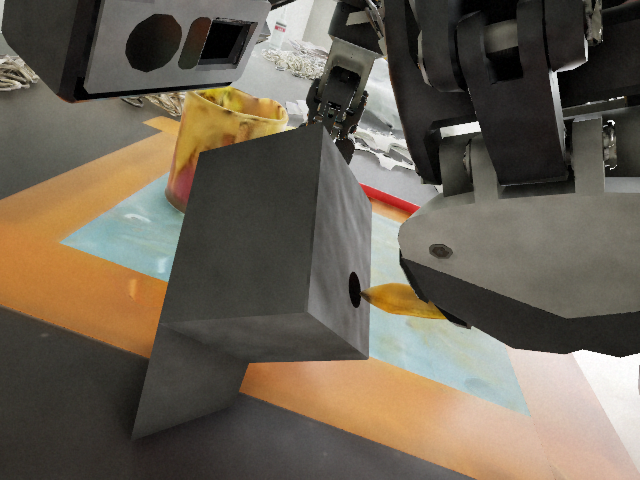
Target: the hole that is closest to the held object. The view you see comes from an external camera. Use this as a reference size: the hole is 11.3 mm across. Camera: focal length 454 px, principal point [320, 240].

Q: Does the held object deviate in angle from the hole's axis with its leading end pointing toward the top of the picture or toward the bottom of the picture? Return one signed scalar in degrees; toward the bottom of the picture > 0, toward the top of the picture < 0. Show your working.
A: Leading end at [359, 293]
20 mm back along its center line: [421, 302]
If it were straight, that would be at [422, 287]
The difference has a component of 14.2 px toward the bottom of the picture
At about 3.43 px/mm, that's 14.2 / 3.43 = 4.1 mm
Its back end leans asin(4.1 / 20) = 12° that way, so its leading end points toward the top of the picture
Answer: -12
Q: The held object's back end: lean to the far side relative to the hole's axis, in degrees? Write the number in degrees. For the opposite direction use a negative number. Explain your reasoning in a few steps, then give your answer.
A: Leading end at [359, 293]
20 mm back along its center line: [421, 302]
If it were straight, that would be at [422, 287]
The difference has a component of 1.5 px to the near side
At about 0.66 px/mm, that's 1.5 / 0.66 = 2.3 mm
Its back end leans asin(2.3 / 20) = 7° that way, so its leading end points to the far side
Answer: -7
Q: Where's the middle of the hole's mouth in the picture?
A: [354, 289]
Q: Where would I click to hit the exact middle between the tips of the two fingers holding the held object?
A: [567, 340]
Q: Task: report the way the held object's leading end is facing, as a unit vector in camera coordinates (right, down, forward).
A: [-0.86, -0.07, 0.50]
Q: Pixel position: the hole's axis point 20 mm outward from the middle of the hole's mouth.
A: [418, 284]
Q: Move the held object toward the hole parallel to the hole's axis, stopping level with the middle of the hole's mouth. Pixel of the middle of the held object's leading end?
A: [356, 293]
